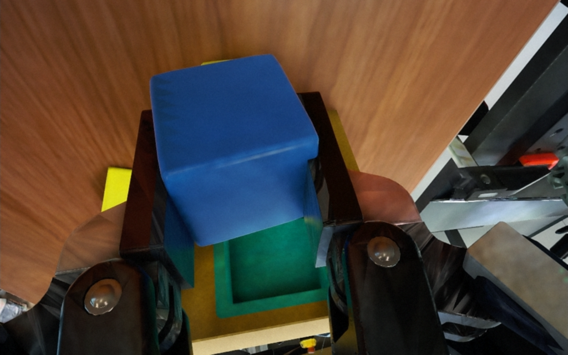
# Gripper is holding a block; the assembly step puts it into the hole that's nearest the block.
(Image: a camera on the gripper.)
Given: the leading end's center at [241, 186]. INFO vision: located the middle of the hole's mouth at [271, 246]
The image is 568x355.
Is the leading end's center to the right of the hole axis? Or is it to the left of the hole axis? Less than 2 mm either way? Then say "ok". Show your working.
Leading end at [241, 186], hole at [271, 246]
Gap along the axis ≈ 34.6 mm
Pushed straight in, it lands at [251, 237]
Its miss has a component of 19.3 px left
Scale that way ≈ 2.71 px/mm
Offset = 19.3 / 2.71 = 7.1 mm
So: Left
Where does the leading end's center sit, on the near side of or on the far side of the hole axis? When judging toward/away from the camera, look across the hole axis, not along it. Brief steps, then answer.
Leading end at [241, 186], hole at [271, 246]
Gap along the axis ≈ 34.6 mm
Pushed straight in, it lands at [251, 237]
Its miss has a component of 11.8 px to the far side
Scale that way ≈ 2.52 px/mm
Offset = 11.8 / 2.52 = 4.7 mm
So: Far side
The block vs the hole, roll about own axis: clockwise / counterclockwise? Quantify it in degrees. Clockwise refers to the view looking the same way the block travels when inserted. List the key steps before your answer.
Across its leading end, its midline runs from [188, 200] to [291, 173]
Matched to the hole, that would run from [187, 193] to [293, 179]
So it's rolled about 9° counterclockwise
So: Counterclockwise, 9 degrees
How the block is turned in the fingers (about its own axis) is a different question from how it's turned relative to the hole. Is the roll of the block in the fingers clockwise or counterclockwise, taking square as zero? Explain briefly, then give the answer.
Across its leading end, its midline runs from [188, 200] to [291, 173]
Square in the fingers, that would run from [187, 193] to [293, 179]
So it's rolled about 9° counterclockwise
So: Counterclockwise
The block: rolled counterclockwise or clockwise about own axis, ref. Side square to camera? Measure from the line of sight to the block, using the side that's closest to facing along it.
Counterclockwise
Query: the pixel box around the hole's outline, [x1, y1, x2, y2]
[221, 198, 329, 304]
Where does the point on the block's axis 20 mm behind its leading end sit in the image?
[232, 137]
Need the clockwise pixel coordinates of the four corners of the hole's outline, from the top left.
[221, 210], [307, 198], [329, 287], [227, 304]
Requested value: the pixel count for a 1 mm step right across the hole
2.7
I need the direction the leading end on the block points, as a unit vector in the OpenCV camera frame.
[0.00, 0.59, 0.81]
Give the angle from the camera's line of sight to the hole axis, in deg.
23 degrees
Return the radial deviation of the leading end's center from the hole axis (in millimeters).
8.5 mm
